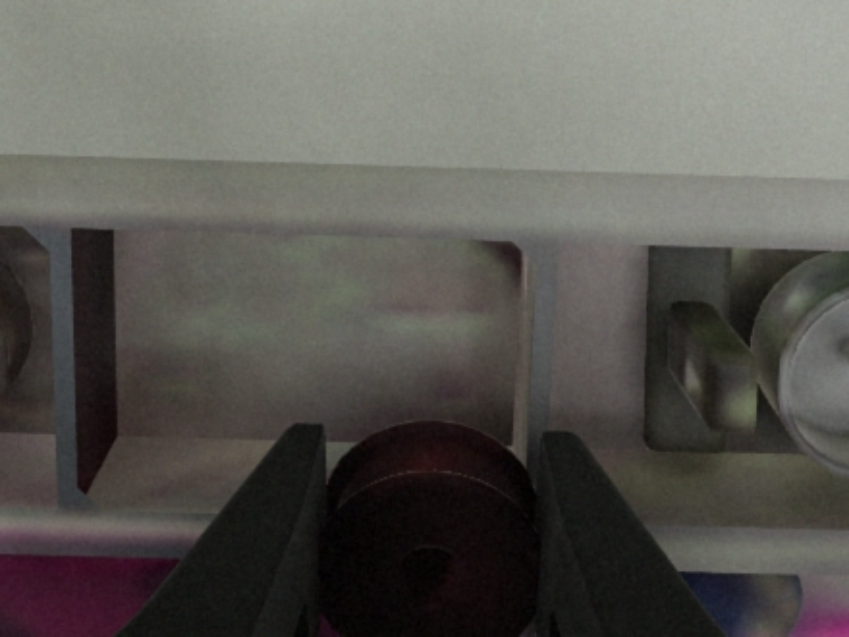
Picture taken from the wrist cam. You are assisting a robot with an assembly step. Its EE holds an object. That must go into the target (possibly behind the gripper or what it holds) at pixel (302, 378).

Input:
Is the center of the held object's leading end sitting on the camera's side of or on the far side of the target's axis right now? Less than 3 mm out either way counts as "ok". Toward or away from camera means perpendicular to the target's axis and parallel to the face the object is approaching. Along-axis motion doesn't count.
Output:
far side

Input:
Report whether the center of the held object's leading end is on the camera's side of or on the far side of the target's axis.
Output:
far side

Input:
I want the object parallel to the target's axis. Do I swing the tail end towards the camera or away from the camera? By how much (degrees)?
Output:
6.0° towards

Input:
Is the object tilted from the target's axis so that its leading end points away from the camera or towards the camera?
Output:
towards

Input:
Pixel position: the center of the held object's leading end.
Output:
(429, 513)

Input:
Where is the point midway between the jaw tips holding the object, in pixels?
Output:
(431, 479)

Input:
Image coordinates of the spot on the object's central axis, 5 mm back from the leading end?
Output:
(429, 549)

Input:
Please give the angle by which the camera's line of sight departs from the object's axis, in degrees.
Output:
37.2

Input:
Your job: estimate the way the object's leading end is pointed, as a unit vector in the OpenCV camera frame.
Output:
[0.00, -0.29, 0.96]

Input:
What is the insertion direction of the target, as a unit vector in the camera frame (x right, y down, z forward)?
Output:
[-0.01, -0.19, 0.98]

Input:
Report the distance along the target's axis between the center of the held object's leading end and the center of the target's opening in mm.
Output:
4.4 mm

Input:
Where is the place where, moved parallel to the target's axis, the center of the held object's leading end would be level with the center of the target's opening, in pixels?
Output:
(429, 489)
